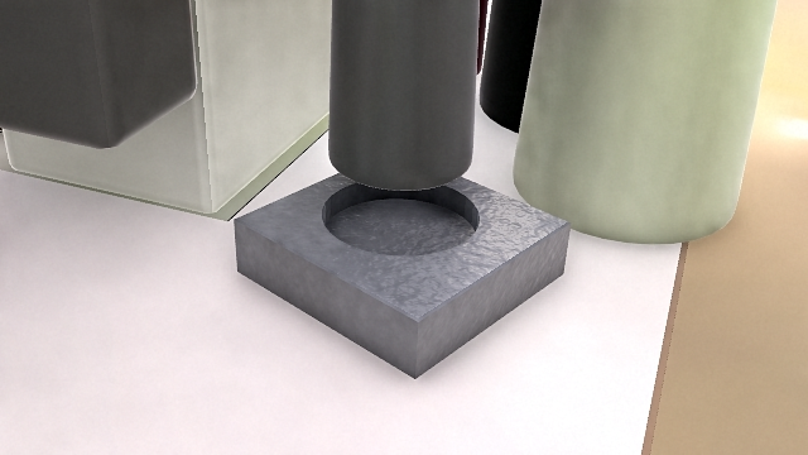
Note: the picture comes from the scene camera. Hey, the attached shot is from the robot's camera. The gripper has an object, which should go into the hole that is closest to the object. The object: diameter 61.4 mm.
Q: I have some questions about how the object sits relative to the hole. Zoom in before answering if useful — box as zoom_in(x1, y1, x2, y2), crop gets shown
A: zoom_in(230, 0, 570, 340)
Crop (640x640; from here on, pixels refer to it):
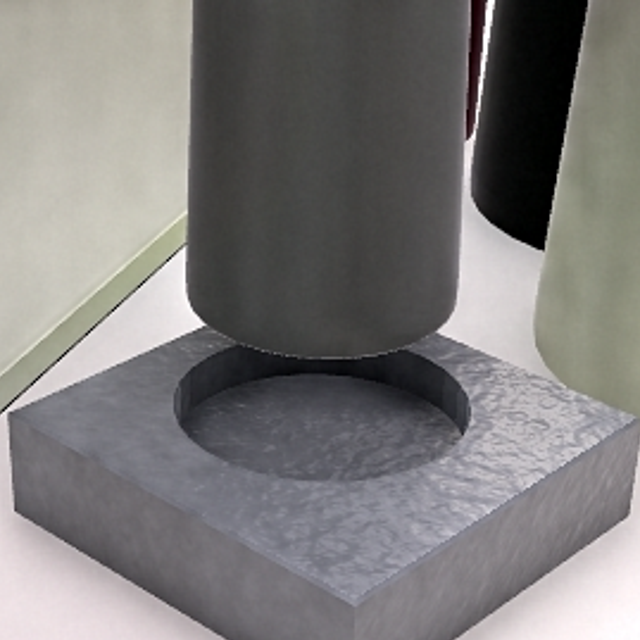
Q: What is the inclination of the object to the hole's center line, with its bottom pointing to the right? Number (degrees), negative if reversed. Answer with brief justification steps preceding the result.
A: Bottom at (321, 297)
50 mm back along its center line: (329, 87)
If it were straight, that would be at (329, 86)
The difference has a component of 0.3 px to the left
At about 4.7 px/mm, that's 0.3 / 4.7 = 0.1 mm
Its back end leans asin(0.1 / 50) = 0° that way
So: 0
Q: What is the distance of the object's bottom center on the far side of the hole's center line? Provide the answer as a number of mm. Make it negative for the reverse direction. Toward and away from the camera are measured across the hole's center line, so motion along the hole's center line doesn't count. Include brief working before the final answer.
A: Bottom at (321, 297), hole at (322, 402)
Gap along the axis ≈ 17.0 mm
Pushed straight in, it lands at (318, 363)
Its miss has a component of 38.6 px further from the camera
Scale that way ≈ 2.11 px/mm
Offset = 38.6 / 2.11 = 18.3 mm
So: +18.3
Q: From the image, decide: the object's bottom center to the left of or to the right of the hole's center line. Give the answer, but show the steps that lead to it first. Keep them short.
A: Bottom at (321, 297), hole at (322, 402)
Gap along the axis ≈ 17.0 mm
Pushed straight in, it lands at (318, 363)
Its miss has a component of 4.8 px to the left
Scale that way ≈ 4.38 px/mm
Offset = 4.8 / 4.38 = 1.1 mm
So: left
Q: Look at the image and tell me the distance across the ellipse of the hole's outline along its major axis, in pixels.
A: 298 px
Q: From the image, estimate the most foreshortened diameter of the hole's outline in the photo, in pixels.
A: 147 px
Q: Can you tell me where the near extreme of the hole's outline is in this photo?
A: (319, 481)
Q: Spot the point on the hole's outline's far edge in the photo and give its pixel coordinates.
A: (324, 334)
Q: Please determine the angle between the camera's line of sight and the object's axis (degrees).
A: 63°
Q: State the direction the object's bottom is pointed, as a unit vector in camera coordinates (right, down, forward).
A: [-0.03, 0.86, 0.51]
